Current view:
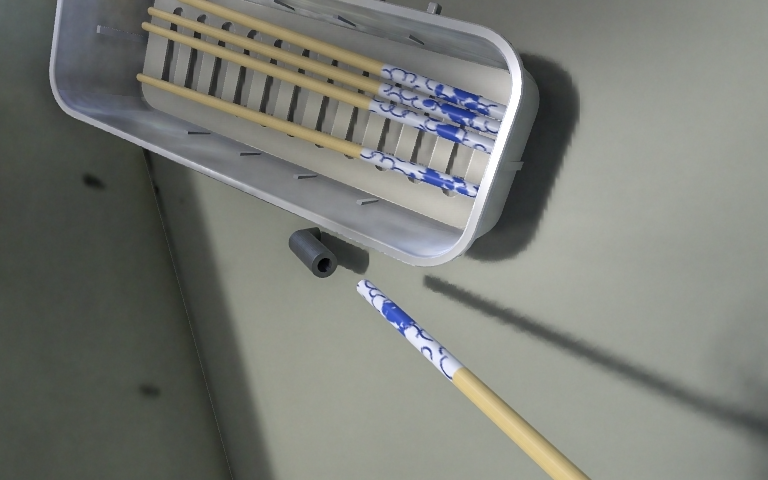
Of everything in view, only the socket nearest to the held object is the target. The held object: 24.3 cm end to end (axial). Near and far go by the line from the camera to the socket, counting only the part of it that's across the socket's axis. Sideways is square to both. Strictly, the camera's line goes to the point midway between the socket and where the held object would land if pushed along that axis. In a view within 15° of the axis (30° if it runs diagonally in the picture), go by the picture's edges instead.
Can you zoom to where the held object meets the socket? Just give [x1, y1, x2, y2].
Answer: [300, 220, 410, 330]
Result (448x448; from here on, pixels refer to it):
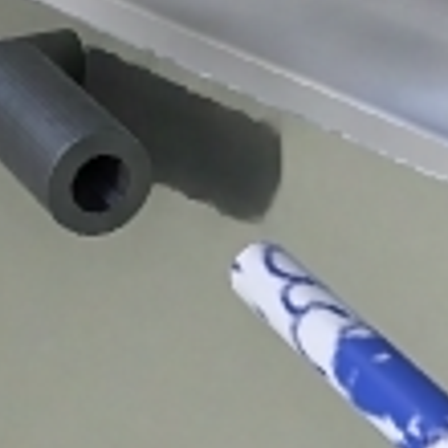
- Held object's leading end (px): (256,267)
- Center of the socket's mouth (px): (100,183)
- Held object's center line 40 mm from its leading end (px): (441,439)
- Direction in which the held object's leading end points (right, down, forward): [-0.47, -0.34, 0.81]
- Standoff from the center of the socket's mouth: 38 mm
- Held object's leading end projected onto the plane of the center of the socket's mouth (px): (122,143)
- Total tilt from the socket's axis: 0 degrees
